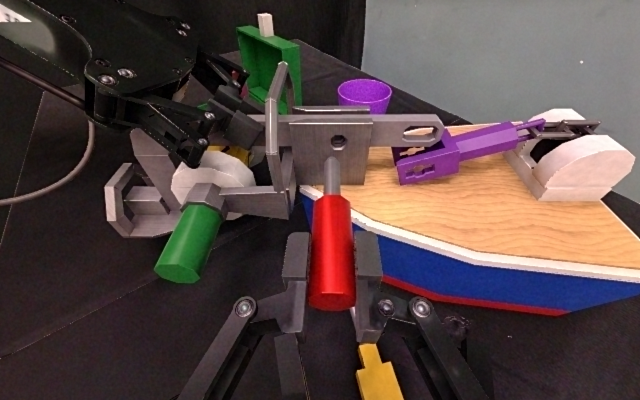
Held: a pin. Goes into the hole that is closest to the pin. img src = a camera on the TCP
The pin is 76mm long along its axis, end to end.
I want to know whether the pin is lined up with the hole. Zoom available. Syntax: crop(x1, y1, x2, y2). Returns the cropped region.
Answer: crop(280, 120, 390, 230)
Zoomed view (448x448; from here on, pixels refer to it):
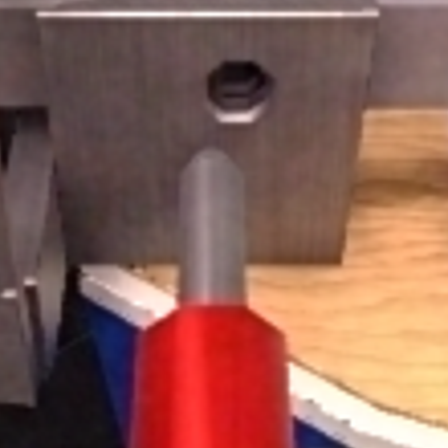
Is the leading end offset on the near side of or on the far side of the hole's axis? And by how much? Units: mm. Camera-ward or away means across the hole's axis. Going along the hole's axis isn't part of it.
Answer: near side, 7.4 mm
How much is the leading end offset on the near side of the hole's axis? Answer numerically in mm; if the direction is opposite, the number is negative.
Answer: +7.4
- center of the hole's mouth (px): (238, 91)
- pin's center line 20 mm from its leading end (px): (211, 266)
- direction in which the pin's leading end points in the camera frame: [0.03, -0.74, 0.67]
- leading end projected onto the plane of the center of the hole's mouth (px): (210, 50)
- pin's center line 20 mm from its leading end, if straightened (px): (211, 265)
